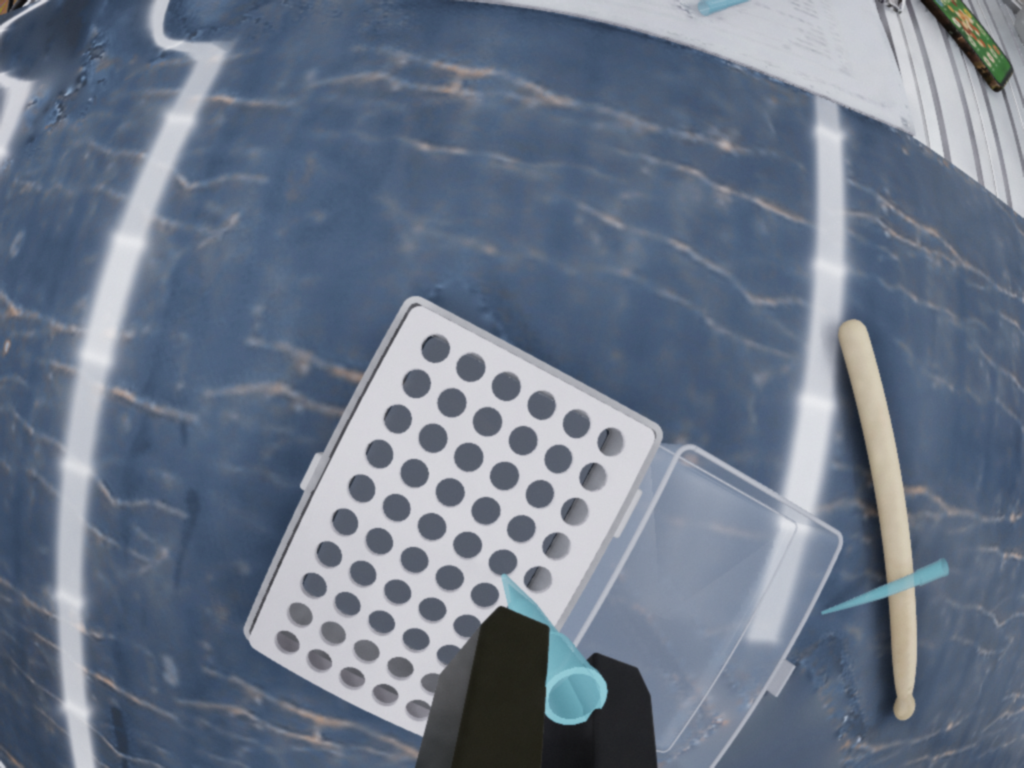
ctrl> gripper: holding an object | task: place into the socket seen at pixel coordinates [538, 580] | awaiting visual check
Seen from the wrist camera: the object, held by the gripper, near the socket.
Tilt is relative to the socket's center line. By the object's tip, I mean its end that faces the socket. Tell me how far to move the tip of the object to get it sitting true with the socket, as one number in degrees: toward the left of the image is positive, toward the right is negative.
-5°
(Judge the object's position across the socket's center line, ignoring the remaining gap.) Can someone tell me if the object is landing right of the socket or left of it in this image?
It's landing left of it.
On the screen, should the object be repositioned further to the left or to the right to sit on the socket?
It should be repositioned further to the right.
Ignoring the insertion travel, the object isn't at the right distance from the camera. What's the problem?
It's too close to the camera.
